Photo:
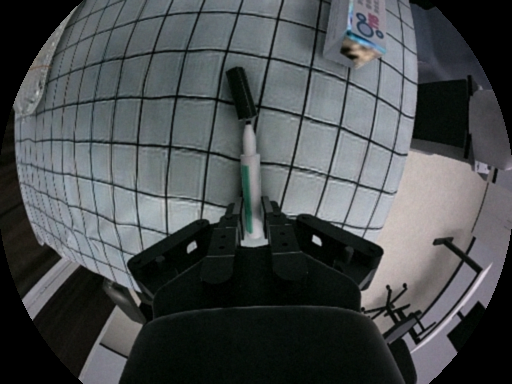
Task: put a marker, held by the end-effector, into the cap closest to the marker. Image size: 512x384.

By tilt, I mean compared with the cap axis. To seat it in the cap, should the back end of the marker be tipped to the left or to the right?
right
